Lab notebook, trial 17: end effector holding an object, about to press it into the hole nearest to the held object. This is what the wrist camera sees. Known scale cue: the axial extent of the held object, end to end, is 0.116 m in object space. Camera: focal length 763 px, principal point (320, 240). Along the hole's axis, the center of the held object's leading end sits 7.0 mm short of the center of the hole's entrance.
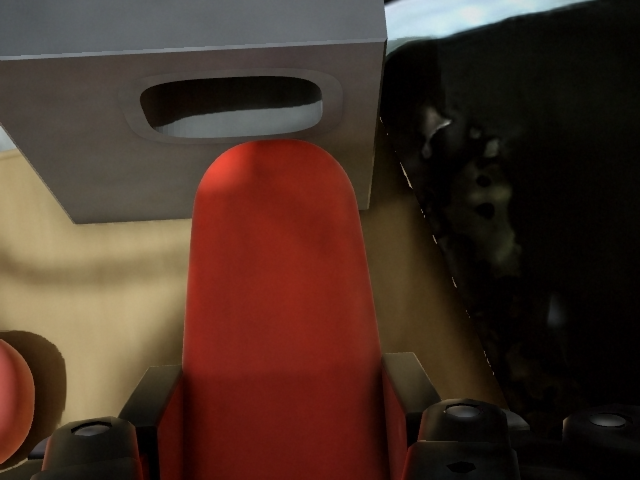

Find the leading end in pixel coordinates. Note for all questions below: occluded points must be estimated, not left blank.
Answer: (273, 148)
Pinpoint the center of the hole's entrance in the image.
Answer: (233, 108)
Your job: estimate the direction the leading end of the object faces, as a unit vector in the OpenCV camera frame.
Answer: [-0.06, -0.95, 0.31]
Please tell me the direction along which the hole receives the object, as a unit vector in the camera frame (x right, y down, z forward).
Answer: [-0.05, -0.92, 0.39]
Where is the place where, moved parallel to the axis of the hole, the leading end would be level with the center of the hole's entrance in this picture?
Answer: (272, 121)
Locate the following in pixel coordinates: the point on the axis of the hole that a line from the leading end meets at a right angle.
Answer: (233, 137)
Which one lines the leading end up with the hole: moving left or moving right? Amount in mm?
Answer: left, 8 mm
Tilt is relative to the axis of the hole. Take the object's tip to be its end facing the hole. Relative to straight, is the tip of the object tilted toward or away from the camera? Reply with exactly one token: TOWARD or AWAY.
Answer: TOWARD
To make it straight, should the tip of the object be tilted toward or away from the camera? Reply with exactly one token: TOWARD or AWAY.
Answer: AWAY
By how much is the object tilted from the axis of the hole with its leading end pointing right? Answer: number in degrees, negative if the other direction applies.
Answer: -1
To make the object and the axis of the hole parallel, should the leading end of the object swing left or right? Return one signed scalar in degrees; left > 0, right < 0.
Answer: -1
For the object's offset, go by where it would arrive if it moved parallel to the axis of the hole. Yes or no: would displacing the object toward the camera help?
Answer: Yes
